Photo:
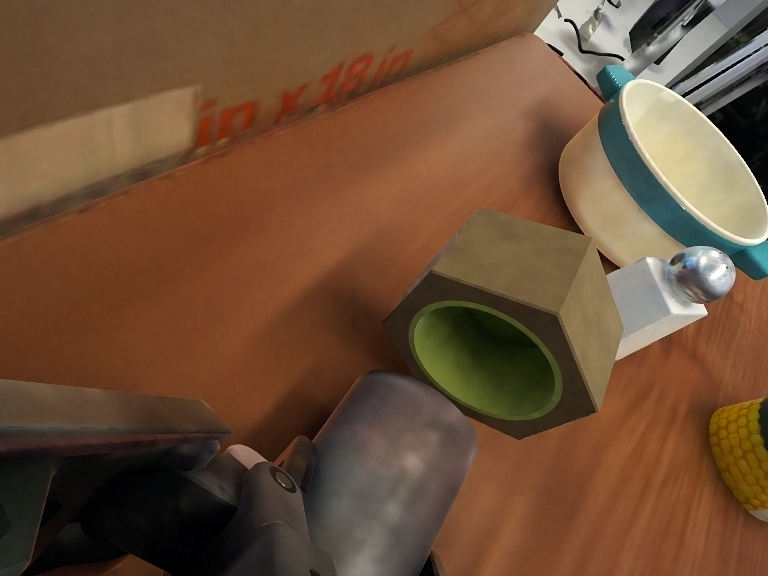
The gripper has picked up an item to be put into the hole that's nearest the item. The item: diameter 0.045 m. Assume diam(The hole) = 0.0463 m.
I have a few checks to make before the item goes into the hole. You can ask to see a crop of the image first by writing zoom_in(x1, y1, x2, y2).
zoom_in(260, 206, 630, 576)
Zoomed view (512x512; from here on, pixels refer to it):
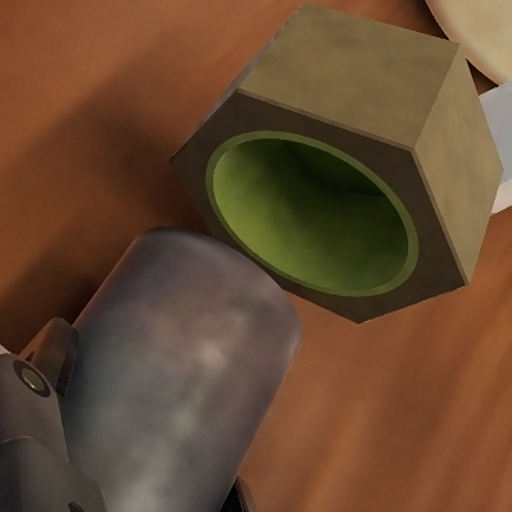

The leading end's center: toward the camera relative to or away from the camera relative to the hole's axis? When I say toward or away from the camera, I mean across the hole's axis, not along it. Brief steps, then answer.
Leading end at [212, 295], hole at [303, 218]
Gap along the axis ≈ 18.4 mm
Pushed straight in, it lands at [247, 239]
Its miss has a component of 46.7 px away from the camera
Scale that way ≈ 2.43 px/mm
Offset = 46.7 / 2.43 = 19.2 mm
=> away

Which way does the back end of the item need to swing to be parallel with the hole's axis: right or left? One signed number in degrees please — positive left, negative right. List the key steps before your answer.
Leading end at [212, 295]
30 mm back along its center line: [144, 408]
If it were straight, that would be at [143, 408]
The difference has a component of 0.5 px right
At about 4.98 px/mm, that's 0.5 / 4.98 = 0.1 mm
Its back end leans asin(0.1 / 30) = 0° that way
=> 0

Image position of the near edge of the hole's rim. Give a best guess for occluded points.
[341, 159]

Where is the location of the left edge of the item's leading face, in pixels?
[132, 244]

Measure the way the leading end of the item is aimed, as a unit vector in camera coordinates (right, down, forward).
[0.51, -0.59, 0.62]

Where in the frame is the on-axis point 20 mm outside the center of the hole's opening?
[266, 286]
